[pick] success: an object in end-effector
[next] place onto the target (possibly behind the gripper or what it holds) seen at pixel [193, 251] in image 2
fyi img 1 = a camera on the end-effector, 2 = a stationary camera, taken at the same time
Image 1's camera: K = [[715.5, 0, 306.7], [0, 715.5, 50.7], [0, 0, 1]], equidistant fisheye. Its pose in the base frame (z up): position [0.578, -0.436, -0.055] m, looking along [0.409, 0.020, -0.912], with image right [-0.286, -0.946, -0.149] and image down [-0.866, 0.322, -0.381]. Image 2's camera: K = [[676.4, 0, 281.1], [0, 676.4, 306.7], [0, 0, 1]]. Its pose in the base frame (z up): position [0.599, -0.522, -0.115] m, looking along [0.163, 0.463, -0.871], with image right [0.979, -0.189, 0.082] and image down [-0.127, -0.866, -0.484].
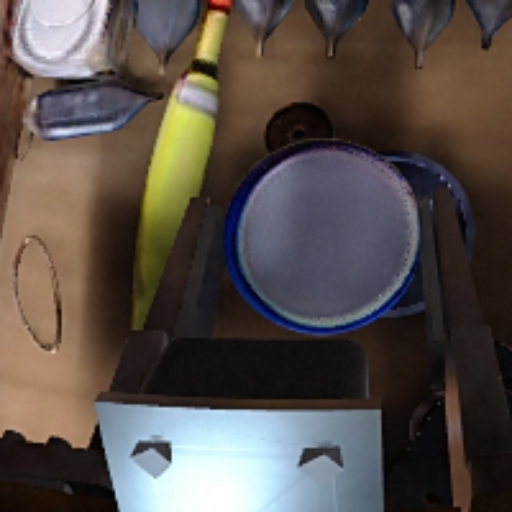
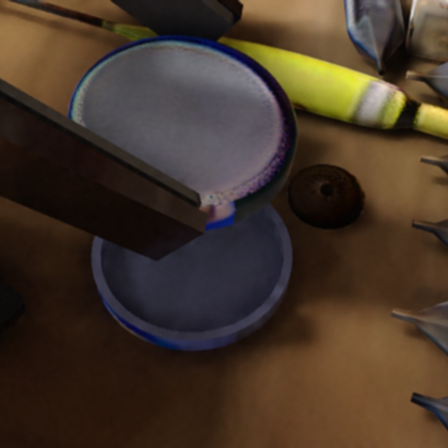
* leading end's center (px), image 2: [185, 137]
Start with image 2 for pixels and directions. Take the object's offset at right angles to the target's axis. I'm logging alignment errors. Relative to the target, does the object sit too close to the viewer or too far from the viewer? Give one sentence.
It sits too far from the viewer.
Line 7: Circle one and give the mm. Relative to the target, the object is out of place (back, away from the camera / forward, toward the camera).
Back, away from the camera, 15.4 mm
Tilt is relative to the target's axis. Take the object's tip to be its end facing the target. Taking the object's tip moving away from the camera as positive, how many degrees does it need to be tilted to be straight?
-3.1°
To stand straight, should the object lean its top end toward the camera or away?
away
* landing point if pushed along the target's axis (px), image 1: [332, 247]
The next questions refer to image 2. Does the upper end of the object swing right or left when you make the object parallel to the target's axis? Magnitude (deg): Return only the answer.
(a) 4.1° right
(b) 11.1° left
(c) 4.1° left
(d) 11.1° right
c
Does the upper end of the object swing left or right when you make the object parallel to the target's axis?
left
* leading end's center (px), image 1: [322, 237]
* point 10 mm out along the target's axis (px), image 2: [191, 224]
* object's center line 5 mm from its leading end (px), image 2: [186, 121]
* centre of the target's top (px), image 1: [389, 231]
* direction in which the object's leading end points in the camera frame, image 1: [0.11, 0.46, 0.88]
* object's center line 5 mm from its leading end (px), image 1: [320, 232]
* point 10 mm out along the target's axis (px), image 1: [388, 226]
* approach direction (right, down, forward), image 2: [-0.08, 0.48, 0.87]
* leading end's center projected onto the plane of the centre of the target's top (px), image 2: [188, 196]
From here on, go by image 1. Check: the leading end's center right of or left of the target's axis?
left
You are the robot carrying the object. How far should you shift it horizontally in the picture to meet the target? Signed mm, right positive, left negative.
+15.0 mm
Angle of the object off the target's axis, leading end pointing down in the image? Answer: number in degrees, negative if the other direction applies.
+4.7
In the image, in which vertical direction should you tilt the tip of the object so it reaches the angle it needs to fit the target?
Up
